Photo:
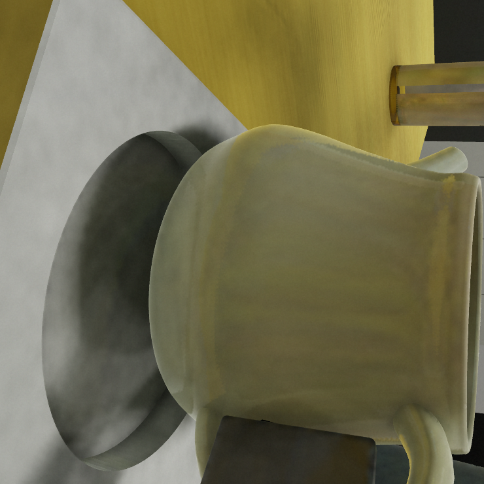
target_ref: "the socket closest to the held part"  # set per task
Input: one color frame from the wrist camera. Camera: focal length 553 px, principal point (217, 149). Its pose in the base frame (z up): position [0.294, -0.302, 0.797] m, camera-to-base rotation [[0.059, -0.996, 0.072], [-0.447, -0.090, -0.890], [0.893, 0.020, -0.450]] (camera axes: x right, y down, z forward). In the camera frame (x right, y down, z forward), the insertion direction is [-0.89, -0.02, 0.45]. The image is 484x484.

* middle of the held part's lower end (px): (209, 269)
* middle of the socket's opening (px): (159, 291)
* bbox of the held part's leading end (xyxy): [143, 158, 255, 390]
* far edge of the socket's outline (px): (225, 297)
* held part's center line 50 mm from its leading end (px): (383, 295)
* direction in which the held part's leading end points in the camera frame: [-0.88, -0.02, 0.47]
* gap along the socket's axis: 2.7 mm
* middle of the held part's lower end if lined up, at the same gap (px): (168, 292)
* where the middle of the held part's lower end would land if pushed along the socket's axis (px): (201, 268)
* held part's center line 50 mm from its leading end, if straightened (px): (384, 293)
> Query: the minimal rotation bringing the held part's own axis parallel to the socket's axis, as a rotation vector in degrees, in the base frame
[1, 0, 0]
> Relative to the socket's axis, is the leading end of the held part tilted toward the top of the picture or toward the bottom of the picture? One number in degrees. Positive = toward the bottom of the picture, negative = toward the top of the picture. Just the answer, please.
-1
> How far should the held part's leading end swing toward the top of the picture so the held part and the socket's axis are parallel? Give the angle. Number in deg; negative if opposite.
-1
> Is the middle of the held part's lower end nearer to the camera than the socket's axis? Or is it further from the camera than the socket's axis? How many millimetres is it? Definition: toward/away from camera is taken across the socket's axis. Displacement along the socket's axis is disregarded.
further, 21.6 mm
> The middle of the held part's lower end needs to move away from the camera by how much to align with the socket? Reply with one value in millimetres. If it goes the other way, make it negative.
-21.6
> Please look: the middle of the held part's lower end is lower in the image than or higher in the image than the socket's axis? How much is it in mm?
higher, 7.6 mm
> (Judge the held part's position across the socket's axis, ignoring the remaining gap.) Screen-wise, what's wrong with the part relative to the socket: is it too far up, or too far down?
It's too far up on the screen.
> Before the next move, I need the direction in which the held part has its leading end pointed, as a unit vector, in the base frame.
[0.01, -0.02, -1.00]
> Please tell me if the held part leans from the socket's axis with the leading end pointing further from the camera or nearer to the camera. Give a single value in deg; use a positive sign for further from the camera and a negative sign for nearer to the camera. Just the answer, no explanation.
1
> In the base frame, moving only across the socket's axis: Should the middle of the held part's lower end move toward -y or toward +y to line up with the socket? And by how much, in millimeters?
+y, 22.6 mm
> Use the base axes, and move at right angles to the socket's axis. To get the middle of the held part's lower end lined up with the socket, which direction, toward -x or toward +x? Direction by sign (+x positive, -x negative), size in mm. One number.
-3.4
